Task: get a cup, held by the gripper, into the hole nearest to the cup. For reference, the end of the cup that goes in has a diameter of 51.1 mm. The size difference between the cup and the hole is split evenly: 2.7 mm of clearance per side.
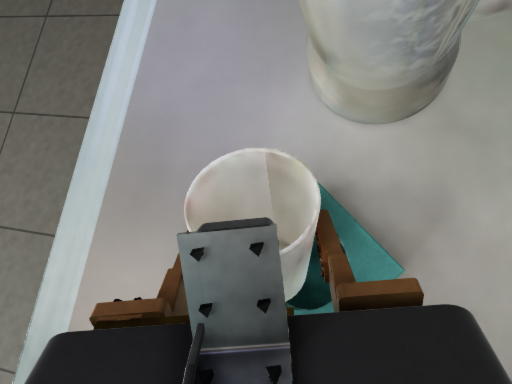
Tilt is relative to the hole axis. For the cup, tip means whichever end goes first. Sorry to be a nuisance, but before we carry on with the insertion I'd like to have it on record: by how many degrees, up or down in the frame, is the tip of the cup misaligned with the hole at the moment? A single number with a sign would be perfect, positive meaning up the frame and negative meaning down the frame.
-19.7°
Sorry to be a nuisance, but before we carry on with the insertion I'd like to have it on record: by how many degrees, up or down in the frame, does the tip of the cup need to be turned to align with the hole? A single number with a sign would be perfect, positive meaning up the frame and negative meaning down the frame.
+19.7°
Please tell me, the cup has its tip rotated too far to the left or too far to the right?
Too far to the left.
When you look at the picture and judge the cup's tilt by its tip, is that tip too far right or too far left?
The tip is too far left.
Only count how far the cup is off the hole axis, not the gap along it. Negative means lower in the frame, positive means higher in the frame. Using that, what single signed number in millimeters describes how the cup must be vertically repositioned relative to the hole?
+4.7 mm
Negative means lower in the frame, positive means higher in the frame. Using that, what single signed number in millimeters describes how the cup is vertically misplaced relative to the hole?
-4.7 mm
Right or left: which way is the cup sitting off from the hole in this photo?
left
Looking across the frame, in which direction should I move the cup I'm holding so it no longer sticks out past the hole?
To the right.
